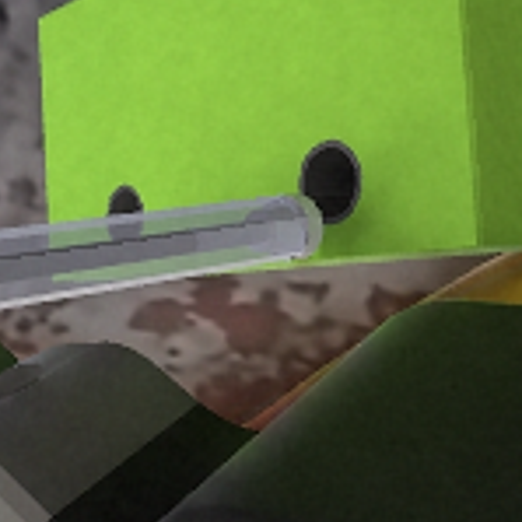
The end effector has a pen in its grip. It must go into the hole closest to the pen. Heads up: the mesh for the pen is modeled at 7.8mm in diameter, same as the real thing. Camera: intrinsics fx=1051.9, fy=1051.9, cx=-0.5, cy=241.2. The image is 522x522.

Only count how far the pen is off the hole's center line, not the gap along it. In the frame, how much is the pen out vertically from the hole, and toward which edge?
5 mm, toward the bottom edge
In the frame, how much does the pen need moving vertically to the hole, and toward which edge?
5 mm, toward the top edge
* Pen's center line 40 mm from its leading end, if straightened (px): (1, 227)
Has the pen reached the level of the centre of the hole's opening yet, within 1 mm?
No
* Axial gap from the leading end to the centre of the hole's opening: 5 mm
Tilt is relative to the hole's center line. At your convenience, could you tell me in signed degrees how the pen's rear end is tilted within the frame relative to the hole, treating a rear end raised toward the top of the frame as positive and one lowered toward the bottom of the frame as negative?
-5°
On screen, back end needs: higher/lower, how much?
Higher, 5°
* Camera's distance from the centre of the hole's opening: 13.3 cm
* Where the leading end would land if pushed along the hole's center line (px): (331, 225)
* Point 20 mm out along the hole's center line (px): (197, 179)
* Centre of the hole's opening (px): (329, 182)
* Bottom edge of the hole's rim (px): (328, 218)
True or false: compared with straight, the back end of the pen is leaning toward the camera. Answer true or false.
true
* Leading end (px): (300, 225)
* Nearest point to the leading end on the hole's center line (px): (298, 181)
